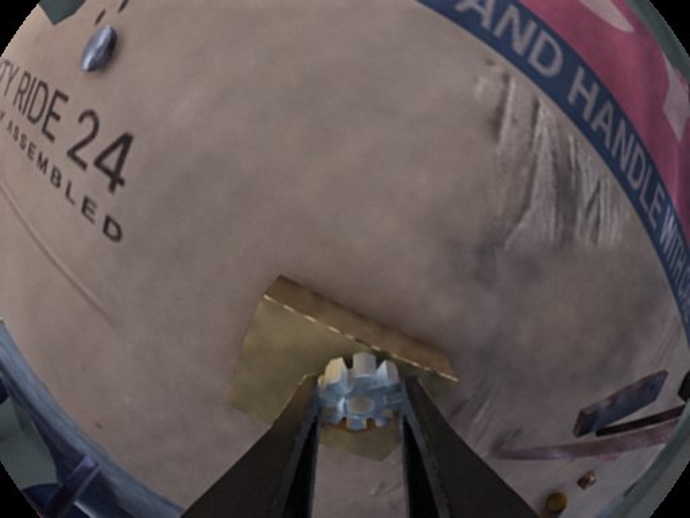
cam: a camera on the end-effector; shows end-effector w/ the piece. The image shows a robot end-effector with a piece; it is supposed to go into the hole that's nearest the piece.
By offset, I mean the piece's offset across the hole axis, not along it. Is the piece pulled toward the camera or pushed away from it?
pulled
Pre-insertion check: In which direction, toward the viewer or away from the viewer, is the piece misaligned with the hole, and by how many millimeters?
Toward the viewer, 17.2 mm
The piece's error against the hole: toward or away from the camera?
Toward
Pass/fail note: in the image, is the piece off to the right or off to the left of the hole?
Off to the right
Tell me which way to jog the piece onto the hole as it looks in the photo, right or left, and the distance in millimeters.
Left, 1.3 millimeters
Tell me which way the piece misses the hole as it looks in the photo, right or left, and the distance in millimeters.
Right, 1.3 millimeters
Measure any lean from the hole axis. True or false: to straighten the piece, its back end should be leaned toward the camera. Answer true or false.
true
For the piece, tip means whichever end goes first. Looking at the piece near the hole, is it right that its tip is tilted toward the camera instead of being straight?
Yes
